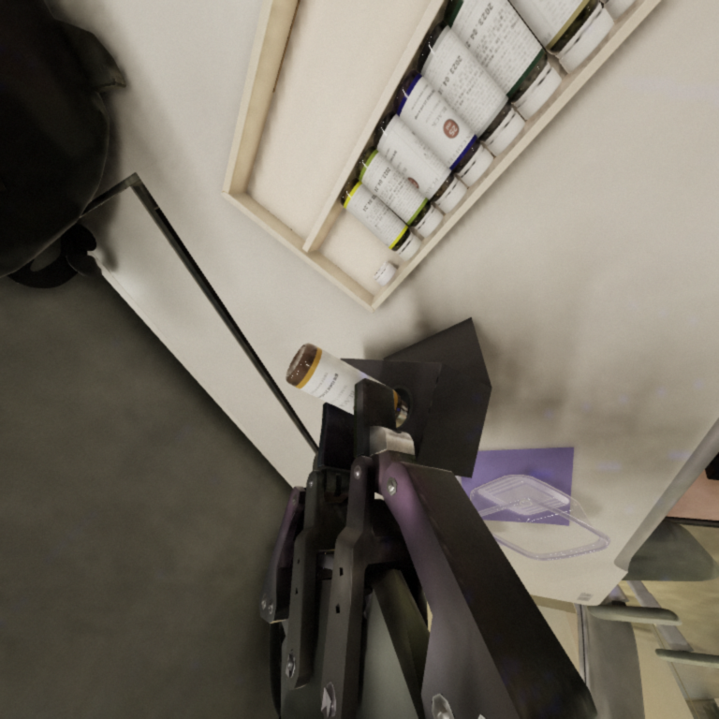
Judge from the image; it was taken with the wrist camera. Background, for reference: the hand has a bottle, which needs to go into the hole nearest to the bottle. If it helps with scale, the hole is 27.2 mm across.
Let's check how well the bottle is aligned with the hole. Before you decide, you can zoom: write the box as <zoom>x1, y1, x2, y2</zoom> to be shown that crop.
<zoom>210, 310, 450, 550</zoom>
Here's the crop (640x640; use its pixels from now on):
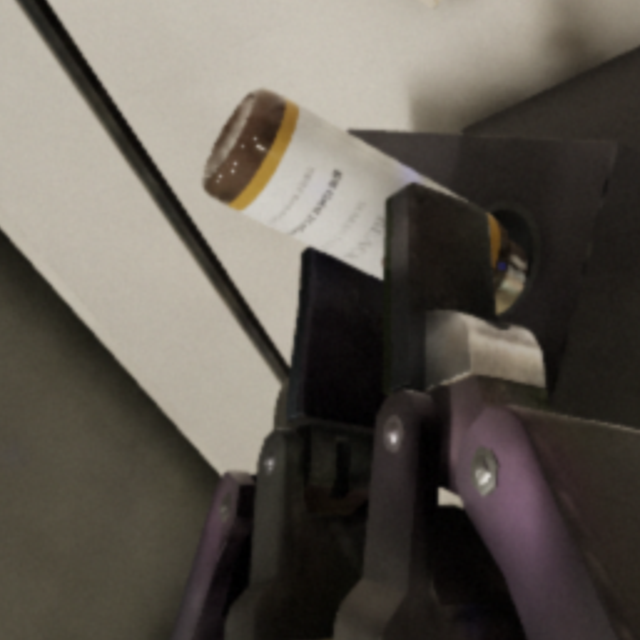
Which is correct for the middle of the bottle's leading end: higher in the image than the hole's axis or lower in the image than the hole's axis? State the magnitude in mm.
Lower, 4 mm
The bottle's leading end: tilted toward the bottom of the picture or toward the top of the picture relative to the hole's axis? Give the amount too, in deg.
Down, 9°
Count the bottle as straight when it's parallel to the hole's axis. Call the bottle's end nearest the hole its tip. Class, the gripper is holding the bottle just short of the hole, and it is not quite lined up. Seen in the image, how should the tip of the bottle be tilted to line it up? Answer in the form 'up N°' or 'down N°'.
up 9°
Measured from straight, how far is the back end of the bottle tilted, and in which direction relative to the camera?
5°, away from the camera
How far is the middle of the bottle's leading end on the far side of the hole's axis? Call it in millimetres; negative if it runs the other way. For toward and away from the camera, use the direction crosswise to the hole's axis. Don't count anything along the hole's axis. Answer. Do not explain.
-17
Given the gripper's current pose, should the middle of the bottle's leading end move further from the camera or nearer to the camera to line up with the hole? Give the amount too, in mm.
Further, 17 mm
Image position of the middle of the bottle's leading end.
[499, 278]
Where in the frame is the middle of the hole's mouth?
[496, 258]
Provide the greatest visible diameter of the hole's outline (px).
102 px
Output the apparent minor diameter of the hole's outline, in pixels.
68 px
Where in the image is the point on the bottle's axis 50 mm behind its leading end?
[322, 185]
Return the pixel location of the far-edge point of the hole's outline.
[465, 249]
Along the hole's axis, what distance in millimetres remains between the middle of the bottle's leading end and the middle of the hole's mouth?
12 mm
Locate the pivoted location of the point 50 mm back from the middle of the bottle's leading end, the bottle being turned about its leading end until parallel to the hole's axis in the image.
[316, 222]
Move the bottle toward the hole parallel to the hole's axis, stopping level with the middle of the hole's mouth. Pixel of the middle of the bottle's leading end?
[535, 289]
